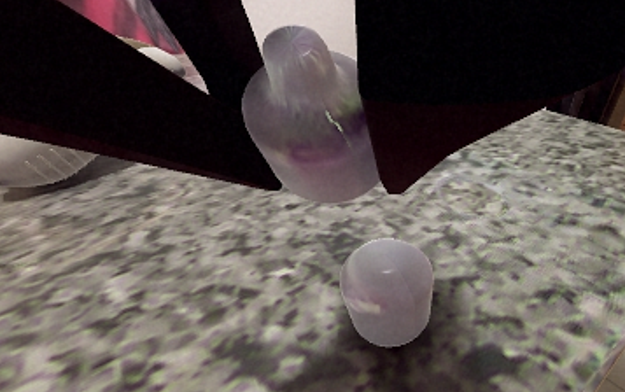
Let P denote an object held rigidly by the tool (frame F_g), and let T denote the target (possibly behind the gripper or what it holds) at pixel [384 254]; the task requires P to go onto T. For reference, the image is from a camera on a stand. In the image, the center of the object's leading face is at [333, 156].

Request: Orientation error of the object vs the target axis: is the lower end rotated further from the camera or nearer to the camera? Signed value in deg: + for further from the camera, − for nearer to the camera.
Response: 27
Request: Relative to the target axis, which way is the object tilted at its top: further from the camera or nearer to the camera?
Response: Nearer
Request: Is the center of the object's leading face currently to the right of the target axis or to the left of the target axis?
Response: Left
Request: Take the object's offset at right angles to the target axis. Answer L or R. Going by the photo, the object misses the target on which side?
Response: L
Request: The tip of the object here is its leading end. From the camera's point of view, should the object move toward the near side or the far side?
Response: Toward the far side.
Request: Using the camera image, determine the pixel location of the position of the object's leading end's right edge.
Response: [390, 148]
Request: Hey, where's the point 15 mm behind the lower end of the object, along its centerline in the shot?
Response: [307, 85]
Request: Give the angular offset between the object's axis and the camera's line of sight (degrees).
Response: 41
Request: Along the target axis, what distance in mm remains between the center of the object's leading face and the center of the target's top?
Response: 31.1 mm
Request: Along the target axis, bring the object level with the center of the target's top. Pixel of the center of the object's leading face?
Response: [358, 267]
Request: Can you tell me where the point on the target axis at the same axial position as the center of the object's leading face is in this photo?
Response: [370, 145]
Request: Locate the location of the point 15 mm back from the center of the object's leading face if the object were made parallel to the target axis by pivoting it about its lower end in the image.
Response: [312, 62]
